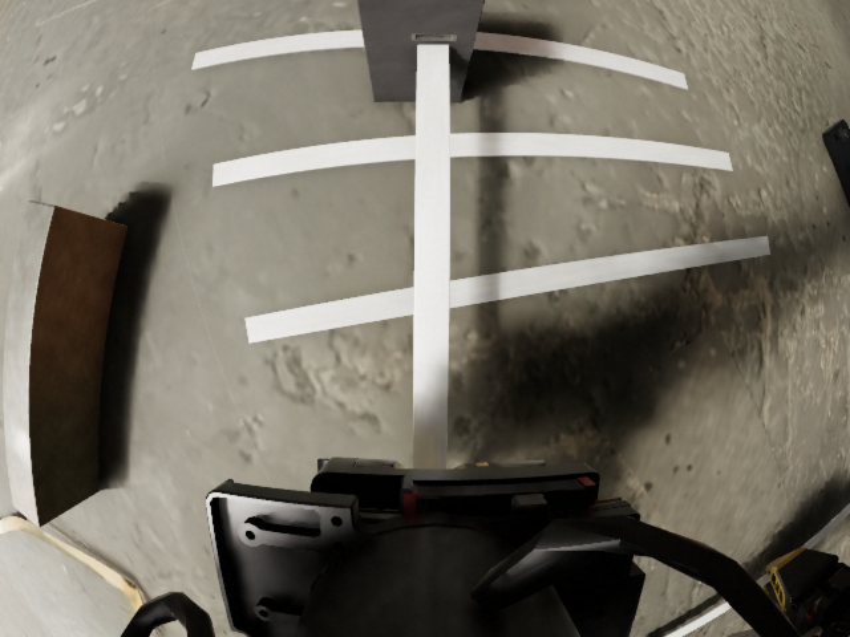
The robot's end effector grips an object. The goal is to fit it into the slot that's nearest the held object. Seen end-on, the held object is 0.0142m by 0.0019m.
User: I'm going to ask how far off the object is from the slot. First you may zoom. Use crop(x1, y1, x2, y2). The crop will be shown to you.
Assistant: crop(370, 0, 510, 140)
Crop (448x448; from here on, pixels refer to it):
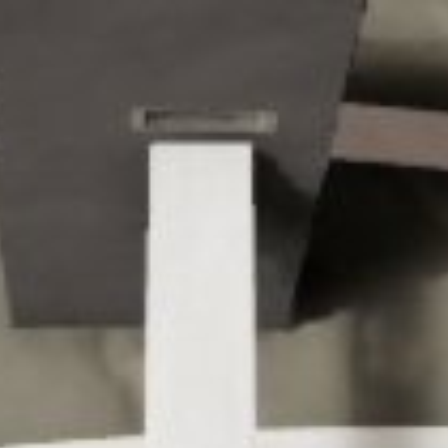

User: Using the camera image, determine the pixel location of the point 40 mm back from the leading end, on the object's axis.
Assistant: (200, 391)

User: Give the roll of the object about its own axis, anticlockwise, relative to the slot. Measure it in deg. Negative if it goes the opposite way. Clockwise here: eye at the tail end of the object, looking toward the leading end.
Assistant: 4

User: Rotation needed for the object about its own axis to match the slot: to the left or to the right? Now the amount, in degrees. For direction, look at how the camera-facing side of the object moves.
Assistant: right, 4°

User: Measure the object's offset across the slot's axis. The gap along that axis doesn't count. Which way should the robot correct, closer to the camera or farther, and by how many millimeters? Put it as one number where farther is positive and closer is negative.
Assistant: -6 mm

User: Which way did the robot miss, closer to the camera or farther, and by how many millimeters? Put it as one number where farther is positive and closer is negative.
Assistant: +6 mm

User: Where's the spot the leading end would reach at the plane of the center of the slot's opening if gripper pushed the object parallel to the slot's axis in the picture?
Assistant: (201, 144)

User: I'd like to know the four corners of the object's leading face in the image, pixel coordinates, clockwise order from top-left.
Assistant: (150, 144), (252, 144), (252, 151), (150, 151)

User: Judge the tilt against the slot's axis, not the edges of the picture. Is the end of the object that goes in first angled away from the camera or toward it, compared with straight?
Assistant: toward

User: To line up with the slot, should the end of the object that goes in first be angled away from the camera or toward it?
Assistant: away

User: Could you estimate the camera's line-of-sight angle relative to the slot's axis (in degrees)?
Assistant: 51°

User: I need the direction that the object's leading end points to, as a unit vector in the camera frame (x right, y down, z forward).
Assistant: [0.01, -1.00, -0.08]

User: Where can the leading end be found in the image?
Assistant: (201, 147)

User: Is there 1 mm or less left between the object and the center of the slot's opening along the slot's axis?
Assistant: yes

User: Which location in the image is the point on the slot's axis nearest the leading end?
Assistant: (204, 123)
